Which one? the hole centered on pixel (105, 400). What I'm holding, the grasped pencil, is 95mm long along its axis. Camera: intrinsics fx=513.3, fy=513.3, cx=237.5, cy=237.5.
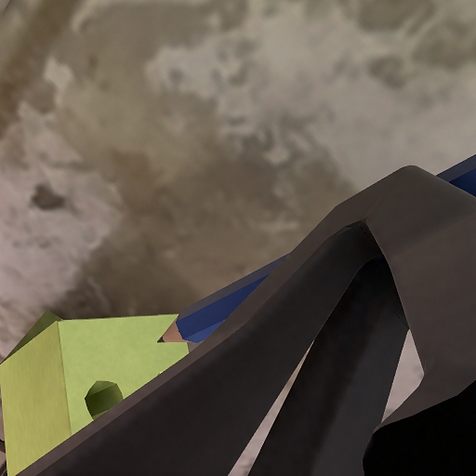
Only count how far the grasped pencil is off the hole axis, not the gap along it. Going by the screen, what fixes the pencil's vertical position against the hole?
Bring it lower
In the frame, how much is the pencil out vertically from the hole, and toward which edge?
7.1 mm, toward the top edge
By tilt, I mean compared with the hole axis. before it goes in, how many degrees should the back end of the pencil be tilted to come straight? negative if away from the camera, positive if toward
+6°
